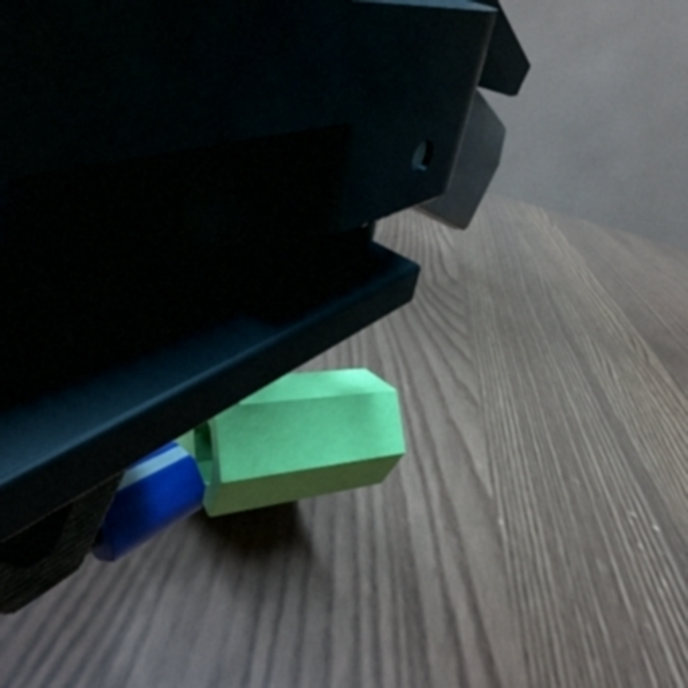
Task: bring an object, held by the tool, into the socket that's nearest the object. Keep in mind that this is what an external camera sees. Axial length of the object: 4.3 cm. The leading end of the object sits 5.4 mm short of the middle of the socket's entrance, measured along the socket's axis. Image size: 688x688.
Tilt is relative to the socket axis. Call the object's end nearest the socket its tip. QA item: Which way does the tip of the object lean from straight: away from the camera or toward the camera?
The tip leans 18.7° away from the camera.
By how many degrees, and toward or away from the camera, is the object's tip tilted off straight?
18.7 degrees, away from the camera.
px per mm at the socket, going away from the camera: 1.0
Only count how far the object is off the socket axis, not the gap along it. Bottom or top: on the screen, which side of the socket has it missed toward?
bottom
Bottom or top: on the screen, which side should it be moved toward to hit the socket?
top
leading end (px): (181, 475)
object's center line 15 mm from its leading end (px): (124, 506)
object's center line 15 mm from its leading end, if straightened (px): (114, 485)
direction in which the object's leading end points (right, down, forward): [0.60, -0.26, 0.76]
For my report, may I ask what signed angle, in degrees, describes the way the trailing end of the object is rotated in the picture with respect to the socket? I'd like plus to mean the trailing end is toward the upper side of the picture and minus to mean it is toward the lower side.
-18.0°
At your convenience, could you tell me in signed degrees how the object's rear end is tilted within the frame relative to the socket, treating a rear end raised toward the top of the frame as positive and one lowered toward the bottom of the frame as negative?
-18.0°
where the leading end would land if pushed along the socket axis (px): (204, 472)
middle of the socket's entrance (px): (202, 446)
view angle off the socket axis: 76.5°
